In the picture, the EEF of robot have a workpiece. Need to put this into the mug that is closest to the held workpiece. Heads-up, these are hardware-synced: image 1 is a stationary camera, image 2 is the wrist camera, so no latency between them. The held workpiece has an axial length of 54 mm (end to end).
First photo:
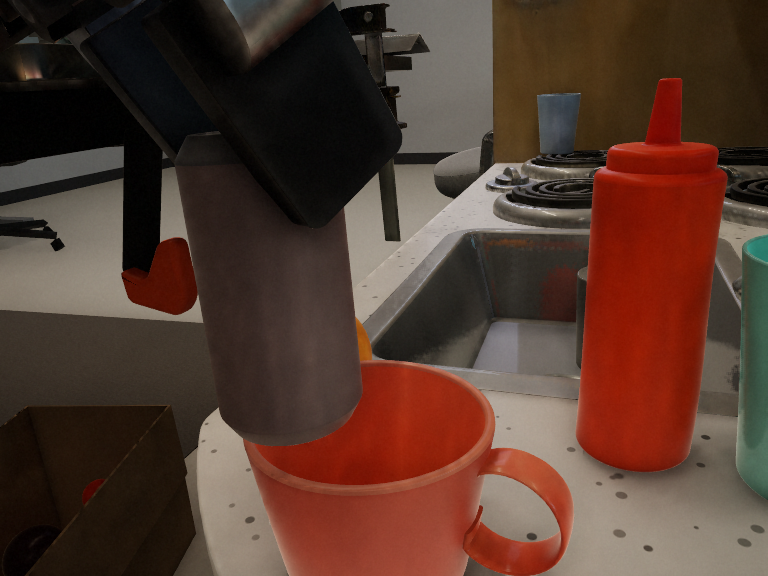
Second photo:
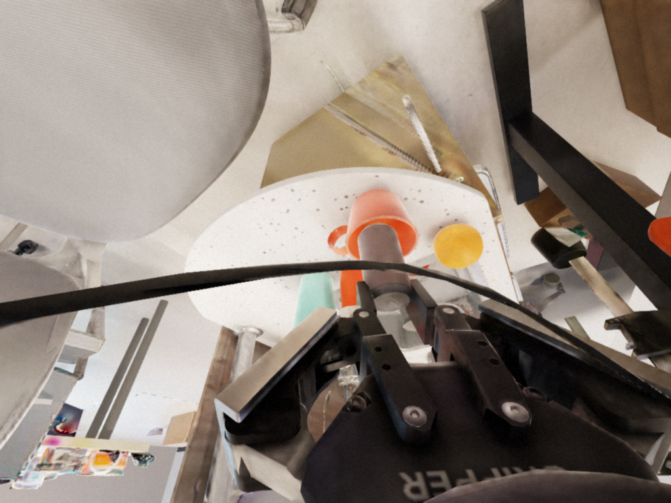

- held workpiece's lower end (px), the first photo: (294, 414)
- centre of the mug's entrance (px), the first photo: (369, 414)
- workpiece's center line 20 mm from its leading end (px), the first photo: (281, 318)
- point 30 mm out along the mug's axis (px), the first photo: (359, 293)
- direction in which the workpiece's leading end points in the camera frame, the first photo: [0.08, 0.95, 0.29]
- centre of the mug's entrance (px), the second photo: (381, 243)
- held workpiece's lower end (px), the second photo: (376, 234)
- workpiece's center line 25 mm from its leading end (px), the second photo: (382, 262)
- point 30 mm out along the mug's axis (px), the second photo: (386, 273)
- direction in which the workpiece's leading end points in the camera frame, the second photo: [-0.05, -0.76, 0.65]
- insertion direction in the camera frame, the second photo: [-0.02, -0.76, 0.65]
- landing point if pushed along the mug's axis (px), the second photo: (374, 222)
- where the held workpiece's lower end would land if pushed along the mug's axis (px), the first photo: (301, 470)
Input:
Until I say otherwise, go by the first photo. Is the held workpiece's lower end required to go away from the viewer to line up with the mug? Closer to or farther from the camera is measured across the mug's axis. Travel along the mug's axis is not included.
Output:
yes
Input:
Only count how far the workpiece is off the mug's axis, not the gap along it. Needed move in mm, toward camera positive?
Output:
-19 mm
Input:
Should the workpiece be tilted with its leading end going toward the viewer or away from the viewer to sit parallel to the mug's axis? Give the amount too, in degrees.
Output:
away, 1.9°
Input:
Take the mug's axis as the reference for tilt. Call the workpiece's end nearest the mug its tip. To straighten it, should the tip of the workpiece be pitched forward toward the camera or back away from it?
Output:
The tip should be pitched back away from the camera.
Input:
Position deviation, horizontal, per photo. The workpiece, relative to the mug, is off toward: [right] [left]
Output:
Left
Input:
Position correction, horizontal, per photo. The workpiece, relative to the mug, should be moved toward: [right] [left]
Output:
Right
